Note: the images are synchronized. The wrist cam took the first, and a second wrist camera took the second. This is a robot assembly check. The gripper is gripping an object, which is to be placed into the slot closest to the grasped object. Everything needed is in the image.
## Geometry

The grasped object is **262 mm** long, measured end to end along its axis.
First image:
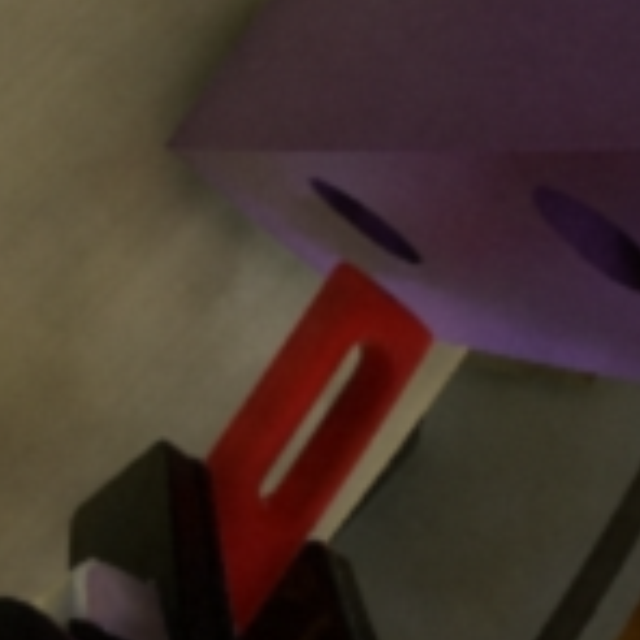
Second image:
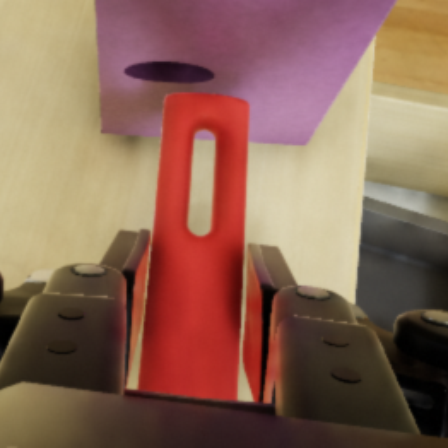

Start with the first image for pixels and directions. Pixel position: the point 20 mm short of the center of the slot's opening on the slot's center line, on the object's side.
(301, 340)
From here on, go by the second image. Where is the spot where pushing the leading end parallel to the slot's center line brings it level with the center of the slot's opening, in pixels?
(208, 73)
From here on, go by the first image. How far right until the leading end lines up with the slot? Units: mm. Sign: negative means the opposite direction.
-8.5
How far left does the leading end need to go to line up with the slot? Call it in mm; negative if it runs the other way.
+8.5
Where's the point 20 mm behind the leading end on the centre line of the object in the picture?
(321, 407)
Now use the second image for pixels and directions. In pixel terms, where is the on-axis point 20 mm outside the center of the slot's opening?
(166, 143)
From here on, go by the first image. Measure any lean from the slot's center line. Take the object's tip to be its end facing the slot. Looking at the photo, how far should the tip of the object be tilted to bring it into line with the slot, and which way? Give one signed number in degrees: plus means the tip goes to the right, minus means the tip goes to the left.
-4°
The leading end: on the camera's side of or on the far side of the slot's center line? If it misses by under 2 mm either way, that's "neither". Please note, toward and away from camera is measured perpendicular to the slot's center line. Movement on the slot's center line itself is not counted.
Far side
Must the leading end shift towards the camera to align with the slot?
Yes
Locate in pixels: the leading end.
(394, 297)
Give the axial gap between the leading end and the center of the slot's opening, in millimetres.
6.6
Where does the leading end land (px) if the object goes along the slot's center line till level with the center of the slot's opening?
(414, 260)
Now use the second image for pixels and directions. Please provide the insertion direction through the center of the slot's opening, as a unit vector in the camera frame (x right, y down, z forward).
[0.02, -0.88, 0.47]
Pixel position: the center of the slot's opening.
(169, 72)
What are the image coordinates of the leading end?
(208, 96)
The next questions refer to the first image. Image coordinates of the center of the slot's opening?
(369, 224)
